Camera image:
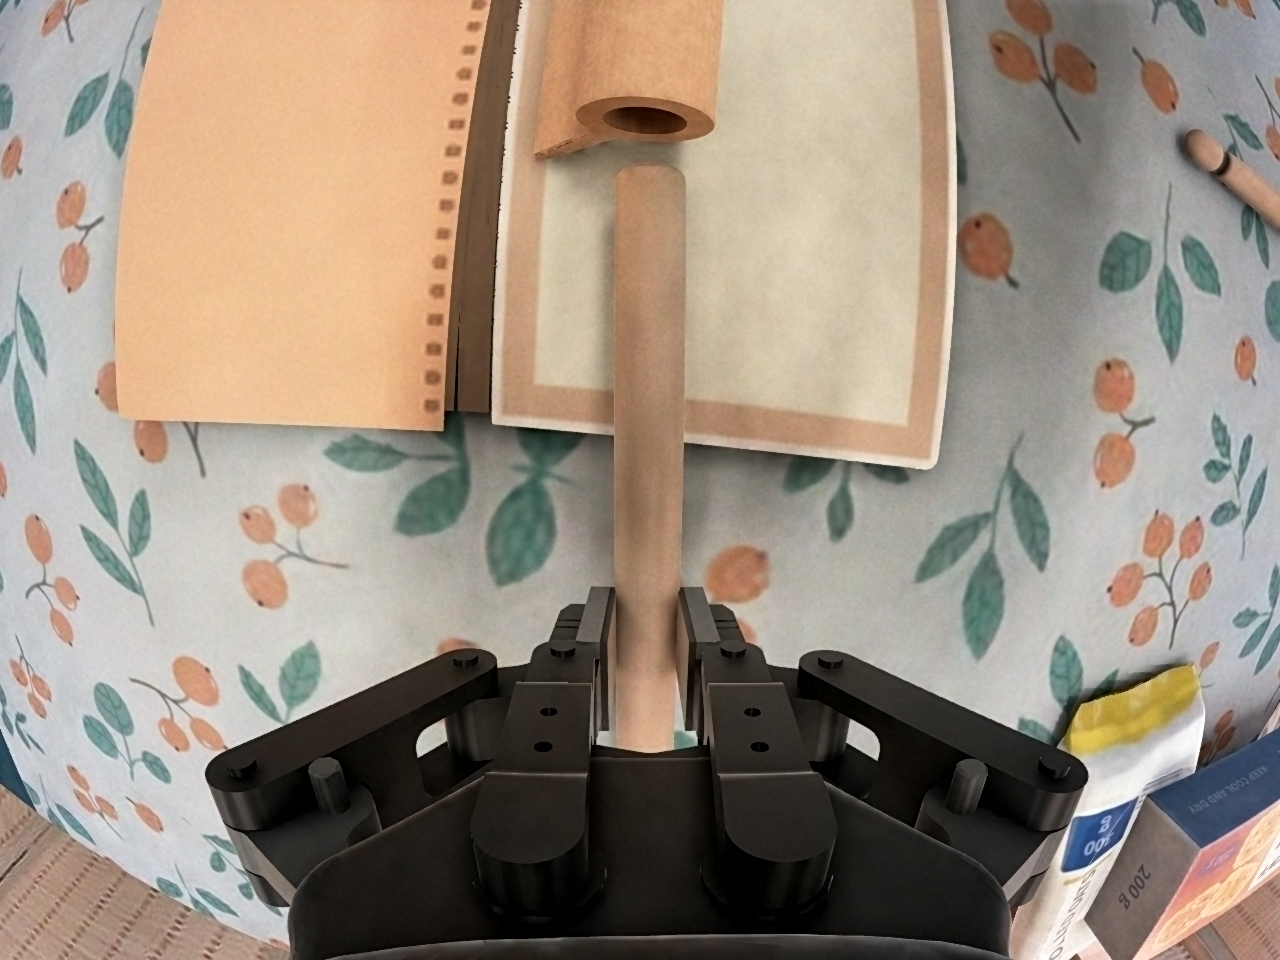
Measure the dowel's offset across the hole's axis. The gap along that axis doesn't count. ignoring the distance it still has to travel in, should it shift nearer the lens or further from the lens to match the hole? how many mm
nearer the lens, 8.6 mm

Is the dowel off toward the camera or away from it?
away

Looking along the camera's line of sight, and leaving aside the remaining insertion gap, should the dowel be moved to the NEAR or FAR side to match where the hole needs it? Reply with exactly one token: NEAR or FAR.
NEAR

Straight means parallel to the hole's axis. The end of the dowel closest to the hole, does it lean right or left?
It leans left.

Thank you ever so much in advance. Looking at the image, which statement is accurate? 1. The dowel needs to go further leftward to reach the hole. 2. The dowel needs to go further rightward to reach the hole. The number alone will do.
1
